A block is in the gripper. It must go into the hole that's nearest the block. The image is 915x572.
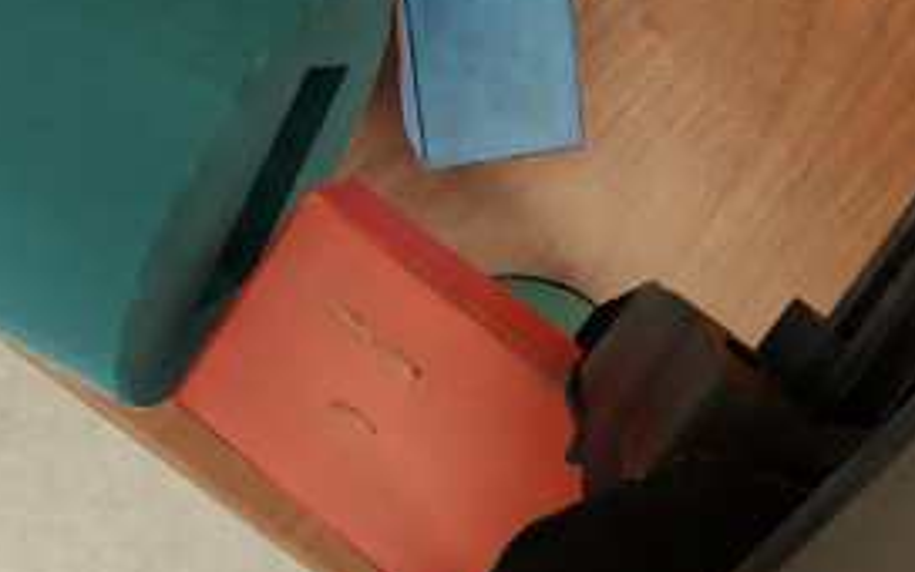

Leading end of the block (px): (264, 282)
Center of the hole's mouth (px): (275, 182)
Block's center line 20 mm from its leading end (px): (404, 391)
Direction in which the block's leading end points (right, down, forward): [-0.81, -0.55, 0.20]
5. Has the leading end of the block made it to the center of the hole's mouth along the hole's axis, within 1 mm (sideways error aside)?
No
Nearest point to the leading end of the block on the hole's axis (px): (315, 203)
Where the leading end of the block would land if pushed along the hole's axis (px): (222, 259)
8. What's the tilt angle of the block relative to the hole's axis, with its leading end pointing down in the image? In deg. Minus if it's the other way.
-9
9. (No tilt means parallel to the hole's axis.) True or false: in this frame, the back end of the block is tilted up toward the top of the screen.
False
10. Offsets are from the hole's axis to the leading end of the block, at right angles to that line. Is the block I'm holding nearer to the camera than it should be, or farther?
It's nearer than it should be.
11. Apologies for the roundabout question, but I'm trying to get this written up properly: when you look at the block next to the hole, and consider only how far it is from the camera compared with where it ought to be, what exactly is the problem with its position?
It's too close to the camera
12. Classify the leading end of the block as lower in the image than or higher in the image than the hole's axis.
Lower
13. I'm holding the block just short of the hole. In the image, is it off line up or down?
down
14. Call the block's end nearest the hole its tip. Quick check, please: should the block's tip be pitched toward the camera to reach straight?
Yes
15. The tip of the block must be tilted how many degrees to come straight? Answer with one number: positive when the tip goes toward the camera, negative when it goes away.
+2°
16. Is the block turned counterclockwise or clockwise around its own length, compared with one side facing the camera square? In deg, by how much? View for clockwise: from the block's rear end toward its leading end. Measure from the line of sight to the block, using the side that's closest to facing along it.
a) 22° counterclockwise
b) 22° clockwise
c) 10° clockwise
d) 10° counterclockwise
a
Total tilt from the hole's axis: 9°
